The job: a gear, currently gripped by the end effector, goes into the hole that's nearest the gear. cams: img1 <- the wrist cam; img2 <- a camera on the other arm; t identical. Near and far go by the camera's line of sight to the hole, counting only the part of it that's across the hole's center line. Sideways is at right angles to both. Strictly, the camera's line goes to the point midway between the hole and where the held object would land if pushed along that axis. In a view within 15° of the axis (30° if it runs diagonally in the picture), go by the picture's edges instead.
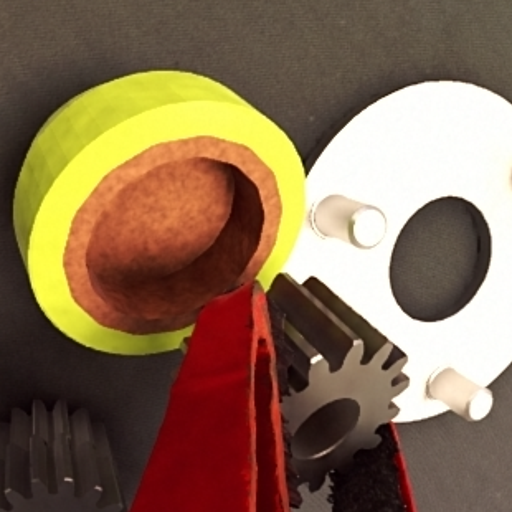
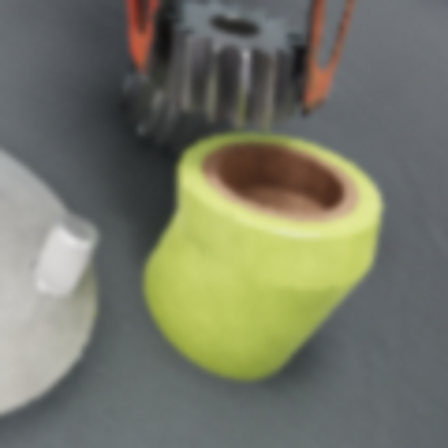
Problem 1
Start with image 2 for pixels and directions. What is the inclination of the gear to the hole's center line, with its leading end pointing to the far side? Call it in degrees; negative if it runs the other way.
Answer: 4
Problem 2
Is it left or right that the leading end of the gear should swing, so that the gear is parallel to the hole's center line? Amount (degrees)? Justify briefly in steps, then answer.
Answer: Leading end at [230, 97]
20 mm back along its center line: [234, 40]
If it were straight, that would be at [229, 38]
The difference has a component of 4.7 px right
At about 3.29 px/mm, that's 4.7 / 3.29 = 1.4 mm
Its tail end leans asin(1.4 / 20) = 4° that way, so its leading end points left
So: 4° right
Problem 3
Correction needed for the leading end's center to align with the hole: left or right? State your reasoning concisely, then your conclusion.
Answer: Leading end at [230, 97], hole at [280, 178]
Gap along the axis ≈ 23.9 mm
Pushed straight in, it lands at [229, 162]
Its miss has a component of 52.4 px left
Scale that way ≈ 3.04 px/mm
Offset = 52.4 / 3.04 = 17.2 mm
So: right
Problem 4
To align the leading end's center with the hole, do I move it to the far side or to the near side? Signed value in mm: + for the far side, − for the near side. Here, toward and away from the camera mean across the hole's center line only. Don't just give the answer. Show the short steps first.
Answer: Image 2: leading end at [230, 97], hole at [280, 178]
Image 1: leading end at [260, 354], hole at [179, 244]
Let g be the gap along the axis, d the offset away from image 2's camera, and s the offset to the right in image 2
s ≈ -17.2 mm
In image 2 it looks 23.3 mm out along the axis: 0.89 g + 0.46 d + 0.01 s = 23.3
In image 1 it looks -0.2 mm across the axis (right is positive): -0.96 d - 0.27 s = -0.2
Solving: g = 23.8 mm, d = 5.0 mm
So: -5.0
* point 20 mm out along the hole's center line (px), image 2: [283, 123]
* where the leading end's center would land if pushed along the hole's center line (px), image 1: [211, 289]
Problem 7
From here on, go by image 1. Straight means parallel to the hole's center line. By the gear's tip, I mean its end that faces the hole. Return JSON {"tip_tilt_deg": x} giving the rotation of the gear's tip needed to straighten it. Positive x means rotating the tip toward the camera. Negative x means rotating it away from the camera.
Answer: {"tip_tilt_deg": 5}
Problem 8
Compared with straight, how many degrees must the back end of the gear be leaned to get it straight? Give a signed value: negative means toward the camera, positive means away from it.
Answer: +5°
